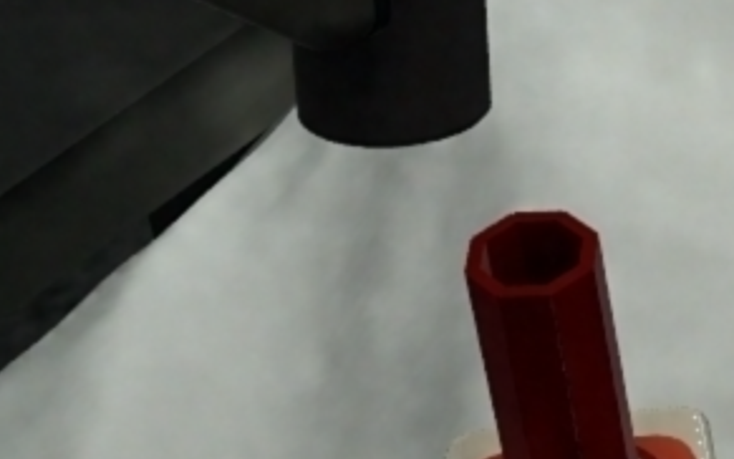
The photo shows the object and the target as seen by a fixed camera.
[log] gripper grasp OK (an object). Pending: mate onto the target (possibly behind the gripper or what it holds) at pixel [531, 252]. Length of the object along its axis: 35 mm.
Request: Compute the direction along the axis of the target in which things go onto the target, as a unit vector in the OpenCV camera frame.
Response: [0.22, 0.78, 0.59]

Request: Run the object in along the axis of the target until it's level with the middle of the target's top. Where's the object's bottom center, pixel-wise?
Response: [436, 302]

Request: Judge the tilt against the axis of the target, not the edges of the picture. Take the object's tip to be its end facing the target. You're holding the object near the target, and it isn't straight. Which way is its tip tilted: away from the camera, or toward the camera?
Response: toward

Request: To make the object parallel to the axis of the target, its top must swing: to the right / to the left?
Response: Left

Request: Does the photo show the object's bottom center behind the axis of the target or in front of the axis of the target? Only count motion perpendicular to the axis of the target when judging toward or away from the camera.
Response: In front

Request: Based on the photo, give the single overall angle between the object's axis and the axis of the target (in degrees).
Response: 15°
